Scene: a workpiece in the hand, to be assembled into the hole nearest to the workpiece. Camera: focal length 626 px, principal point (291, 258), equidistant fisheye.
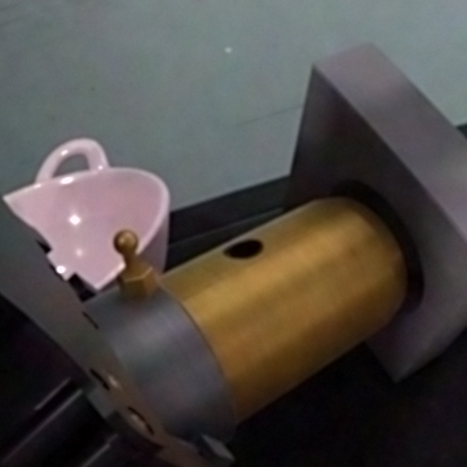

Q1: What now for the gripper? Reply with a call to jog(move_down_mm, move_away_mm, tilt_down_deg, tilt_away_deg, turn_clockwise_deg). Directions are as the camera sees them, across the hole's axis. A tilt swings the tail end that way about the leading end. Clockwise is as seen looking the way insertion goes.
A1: jog(-0.2, -4.3, -1, 10, 0)
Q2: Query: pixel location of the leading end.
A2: (357, 258)
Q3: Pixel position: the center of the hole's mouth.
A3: (373, 248)
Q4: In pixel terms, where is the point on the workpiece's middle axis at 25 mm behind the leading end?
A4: (305, 288)
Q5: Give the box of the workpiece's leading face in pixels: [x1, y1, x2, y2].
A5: [313, 196, 408, 316]
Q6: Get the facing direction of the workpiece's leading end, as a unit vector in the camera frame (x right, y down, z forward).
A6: [0.75, -0.40, 0.52]
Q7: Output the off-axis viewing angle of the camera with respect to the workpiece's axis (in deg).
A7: 53 degrees
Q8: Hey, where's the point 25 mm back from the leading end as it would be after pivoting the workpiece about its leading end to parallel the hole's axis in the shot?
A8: (299, 290)
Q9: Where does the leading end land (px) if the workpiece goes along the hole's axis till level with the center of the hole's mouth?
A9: (368, 252)
